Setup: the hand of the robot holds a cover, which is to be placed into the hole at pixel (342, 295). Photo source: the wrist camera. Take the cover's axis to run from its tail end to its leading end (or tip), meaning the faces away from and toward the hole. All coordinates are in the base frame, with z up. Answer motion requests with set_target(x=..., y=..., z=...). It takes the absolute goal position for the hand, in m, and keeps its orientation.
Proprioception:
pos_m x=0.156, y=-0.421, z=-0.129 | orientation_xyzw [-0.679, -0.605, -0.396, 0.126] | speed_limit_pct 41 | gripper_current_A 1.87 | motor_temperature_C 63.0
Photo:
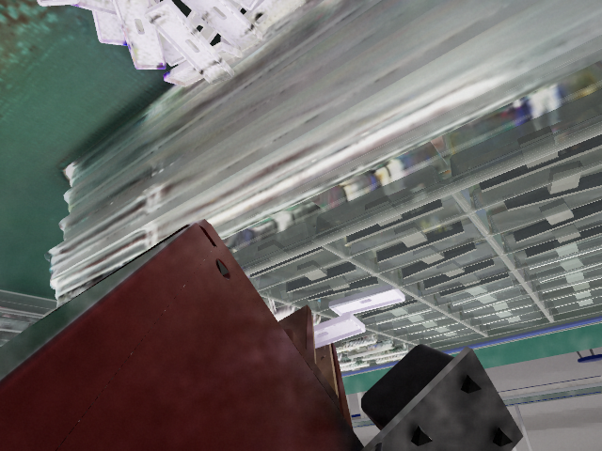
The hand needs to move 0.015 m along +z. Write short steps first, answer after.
Now at x=0.156, y=-0.421, z=-0.129
Move by x=0.000, y=0.000, z=0.015
x: 0.156 + 0.000 = 0.156
y: -0.421 + 0.000 = -0.421
z: -0.129 + 0.015 = -0.114
Answer: set_target(x=0.156, y=-0.421, z=-0.114)
